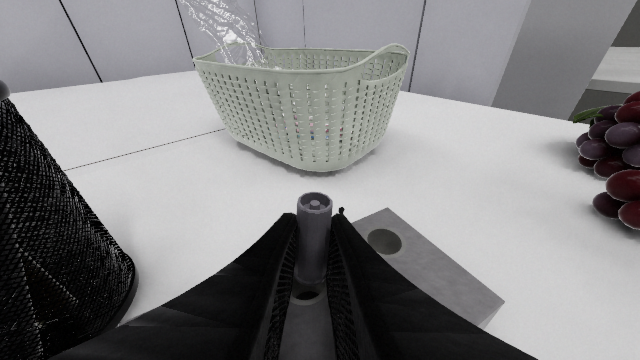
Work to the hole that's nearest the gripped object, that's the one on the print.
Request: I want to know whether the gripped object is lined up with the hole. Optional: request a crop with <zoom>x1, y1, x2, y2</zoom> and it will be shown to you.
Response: <zoom>210, 180, 370, 340</zoom>
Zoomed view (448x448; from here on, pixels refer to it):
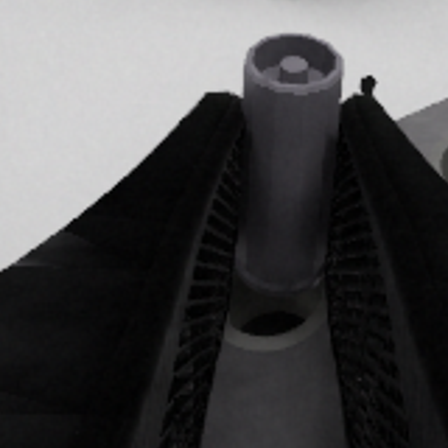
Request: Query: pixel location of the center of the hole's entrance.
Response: (268, 281)
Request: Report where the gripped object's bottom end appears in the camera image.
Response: (281, 253)
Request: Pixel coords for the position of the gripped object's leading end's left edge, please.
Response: (232, 256)
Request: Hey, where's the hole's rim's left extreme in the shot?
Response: (212, 288)
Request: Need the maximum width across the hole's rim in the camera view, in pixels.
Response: 112 px
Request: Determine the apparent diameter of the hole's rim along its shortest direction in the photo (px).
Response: 100 px
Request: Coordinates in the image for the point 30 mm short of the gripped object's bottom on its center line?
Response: (291, 99)
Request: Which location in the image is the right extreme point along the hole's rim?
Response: (323, 275)
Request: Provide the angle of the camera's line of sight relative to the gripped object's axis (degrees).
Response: 38°
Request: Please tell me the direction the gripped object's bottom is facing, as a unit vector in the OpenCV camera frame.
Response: [-0.06, 0.86, 0.50]
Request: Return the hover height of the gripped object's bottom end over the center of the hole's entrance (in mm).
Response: 2.2 mm
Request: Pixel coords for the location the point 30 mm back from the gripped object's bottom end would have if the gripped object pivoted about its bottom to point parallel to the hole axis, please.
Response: (270, 108)
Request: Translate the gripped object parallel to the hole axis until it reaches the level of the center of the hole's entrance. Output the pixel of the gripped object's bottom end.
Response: (282, 262)
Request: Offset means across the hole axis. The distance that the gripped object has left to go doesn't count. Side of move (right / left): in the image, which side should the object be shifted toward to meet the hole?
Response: Left
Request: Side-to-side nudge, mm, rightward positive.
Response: -2.4 mm
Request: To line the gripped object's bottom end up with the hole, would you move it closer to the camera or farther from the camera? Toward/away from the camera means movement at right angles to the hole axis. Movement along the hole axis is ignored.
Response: Closer
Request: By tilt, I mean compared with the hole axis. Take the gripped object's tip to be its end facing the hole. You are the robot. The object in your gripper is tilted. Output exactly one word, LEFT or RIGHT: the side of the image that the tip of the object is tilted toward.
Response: LEFT
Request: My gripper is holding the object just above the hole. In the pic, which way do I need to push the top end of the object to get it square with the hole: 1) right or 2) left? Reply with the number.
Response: 2
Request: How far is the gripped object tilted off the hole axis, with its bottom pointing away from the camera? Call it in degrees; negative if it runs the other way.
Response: -3
